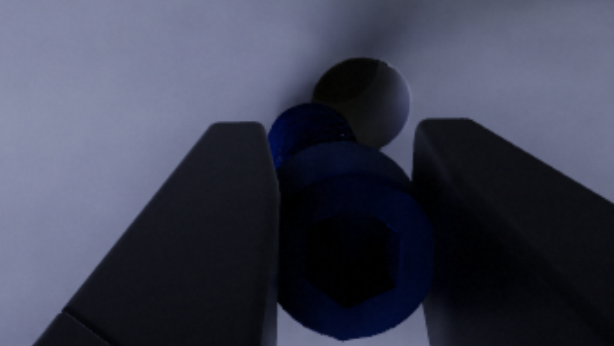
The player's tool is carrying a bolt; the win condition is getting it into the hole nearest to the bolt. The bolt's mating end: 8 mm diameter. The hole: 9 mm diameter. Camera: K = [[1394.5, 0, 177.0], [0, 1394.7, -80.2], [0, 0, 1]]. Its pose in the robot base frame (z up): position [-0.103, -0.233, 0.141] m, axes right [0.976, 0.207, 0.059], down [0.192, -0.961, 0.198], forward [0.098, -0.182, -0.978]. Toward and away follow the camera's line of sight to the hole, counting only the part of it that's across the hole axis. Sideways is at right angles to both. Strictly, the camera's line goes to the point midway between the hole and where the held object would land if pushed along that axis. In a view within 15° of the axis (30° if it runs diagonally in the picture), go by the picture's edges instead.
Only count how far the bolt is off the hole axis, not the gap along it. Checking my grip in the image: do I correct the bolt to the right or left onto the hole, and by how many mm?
Right, 5.8 mm
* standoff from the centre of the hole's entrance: 0.6 mm
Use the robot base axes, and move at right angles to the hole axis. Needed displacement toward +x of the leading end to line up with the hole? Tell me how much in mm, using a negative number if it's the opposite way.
4.0
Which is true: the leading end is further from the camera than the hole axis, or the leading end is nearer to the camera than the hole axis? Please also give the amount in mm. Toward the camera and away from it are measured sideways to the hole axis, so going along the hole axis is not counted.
further, 0.9 mm
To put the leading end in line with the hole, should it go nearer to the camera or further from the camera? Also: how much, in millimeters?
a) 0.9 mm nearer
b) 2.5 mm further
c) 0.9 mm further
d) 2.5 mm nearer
a
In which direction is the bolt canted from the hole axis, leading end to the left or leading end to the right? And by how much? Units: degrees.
right, 0.4 degrees
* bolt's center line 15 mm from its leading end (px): [329, 196]
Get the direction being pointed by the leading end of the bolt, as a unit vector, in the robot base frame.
[0.06, -0.06, -1.00]
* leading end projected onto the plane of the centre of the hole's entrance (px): [308, 141]
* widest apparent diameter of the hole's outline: 98 px
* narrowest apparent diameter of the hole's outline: 92 px
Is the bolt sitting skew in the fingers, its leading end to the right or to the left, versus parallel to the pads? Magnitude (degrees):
0.0 degrees
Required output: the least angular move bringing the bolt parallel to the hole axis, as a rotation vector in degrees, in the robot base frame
[4, 3, 0]
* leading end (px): [309, 144]
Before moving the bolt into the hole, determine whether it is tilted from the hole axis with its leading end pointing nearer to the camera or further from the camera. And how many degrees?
further, 5.0 degrees
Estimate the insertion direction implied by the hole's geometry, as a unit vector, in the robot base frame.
[0.00, 0.00, -1.00]
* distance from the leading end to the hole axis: 5.8 mm
